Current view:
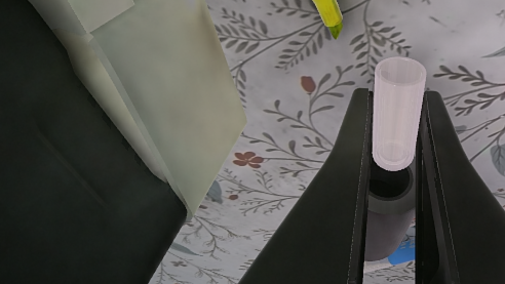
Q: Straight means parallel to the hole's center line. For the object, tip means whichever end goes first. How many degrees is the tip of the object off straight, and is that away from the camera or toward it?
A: 3°, toward the camera

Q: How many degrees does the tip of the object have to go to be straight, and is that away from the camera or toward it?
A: 3°, away from the camera

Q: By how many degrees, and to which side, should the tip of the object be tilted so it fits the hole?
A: 10° to the left
